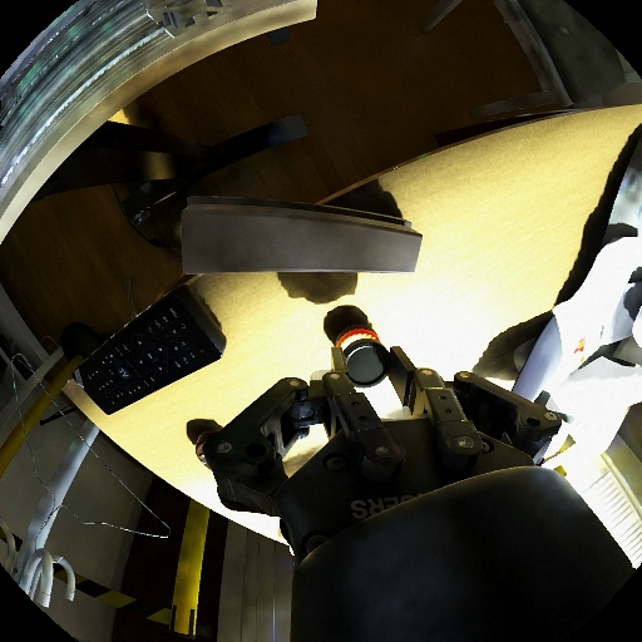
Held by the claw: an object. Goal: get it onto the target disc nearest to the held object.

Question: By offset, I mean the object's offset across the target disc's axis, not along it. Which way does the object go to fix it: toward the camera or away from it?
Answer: Away from the camera, 5.8 mm.

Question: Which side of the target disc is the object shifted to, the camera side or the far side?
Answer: The camera side, 5.8 mm.

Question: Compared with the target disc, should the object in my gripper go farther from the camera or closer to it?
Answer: It should go farther from the camera.

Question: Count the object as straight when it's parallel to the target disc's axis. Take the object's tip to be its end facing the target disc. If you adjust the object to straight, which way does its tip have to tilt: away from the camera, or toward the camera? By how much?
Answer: Toward the camera, 10.9 degrees

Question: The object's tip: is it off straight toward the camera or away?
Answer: Away, by 10.9°.

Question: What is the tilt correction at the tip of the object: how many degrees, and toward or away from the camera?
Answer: 10.9° toward the camera
